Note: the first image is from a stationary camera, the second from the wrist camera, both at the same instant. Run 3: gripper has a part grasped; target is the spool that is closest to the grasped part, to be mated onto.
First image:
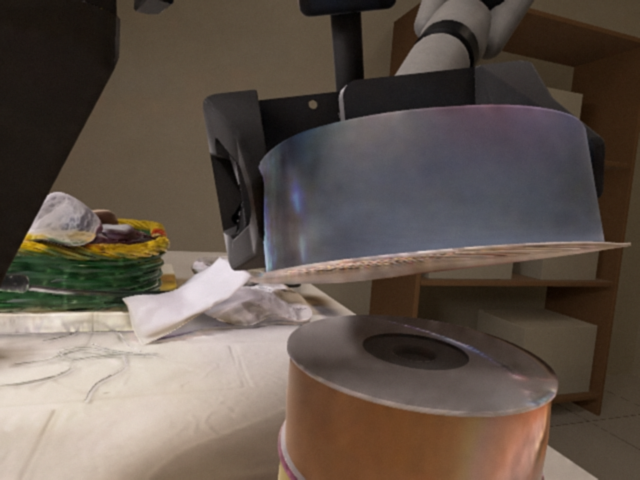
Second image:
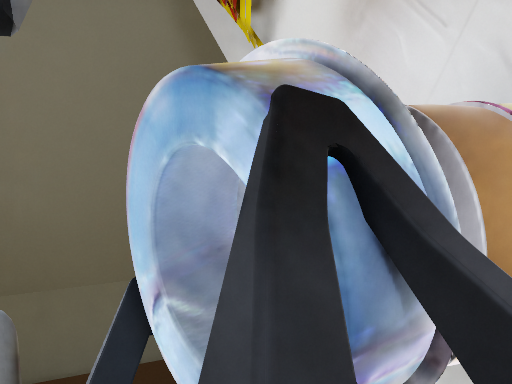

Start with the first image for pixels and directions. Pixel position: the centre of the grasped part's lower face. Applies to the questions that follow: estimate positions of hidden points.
(419, 271)

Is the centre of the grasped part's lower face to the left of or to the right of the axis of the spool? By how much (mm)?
Left, 0.5 mm

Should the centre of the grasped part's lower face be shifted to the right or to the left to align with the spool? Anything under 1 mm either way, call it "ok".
ok

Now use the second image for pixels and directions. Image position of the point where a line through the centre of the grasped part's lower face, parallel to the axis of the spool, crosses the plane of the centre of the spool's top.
(378, 223)

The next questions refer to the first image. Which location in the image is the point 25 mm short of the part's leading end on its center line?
(408, 177)

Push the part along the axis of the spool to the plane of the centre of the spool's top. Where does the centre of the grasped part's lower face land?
(412, 353)

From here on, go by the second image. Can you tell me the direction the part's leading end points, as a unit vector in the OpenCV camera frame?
[0.78, -0.17, 0.60]

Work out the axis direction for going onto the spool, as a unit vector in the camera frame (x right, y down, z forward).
[0.92, -0.07, 0.39]

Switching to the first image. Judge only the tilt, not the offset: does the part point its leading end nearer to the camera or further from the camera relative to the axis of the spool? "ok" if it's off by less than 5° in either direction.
Nearer

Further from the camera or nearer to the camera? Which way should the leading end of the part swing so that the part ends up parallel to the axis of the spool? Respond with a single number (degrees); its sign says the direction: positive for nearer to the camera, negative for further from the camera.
-10

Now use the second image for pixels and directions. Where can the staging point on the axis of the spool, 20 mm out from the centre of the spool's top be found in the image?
(312, 245)

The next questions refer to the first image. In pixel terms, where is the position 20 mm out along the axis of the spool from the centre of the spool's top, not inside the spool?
(421, 276)

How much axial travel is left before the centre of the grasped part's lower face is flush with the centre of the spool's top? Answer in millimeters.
21.8 mm

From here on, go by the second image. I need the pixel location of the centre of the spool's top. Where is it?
(380, 237)

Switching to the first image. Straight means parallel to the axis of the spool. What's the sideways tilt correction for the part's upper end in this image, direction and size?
Right, 12°

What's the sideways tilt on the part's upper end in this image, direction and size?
Left, 12°

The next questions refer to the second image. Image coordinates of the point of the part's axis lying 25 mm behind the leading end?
(218, 255)

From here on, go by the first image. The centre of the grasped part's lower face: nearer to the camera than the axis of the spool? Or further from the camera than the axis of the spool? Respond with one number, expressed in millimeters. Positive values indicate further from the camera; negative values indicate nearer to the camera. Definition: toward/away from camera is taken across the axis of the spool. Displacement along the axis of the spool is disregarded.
-3.8

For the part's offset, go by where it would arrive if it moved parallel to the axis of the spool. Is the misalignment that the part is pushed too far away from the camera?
No

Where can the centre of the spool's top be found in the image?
(414, 349)

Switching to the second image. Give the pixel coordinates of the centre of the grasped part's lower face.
(303, 230)

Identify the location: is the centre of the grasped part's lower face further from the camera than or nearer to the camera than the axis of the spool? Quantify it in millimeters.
0.0 mm
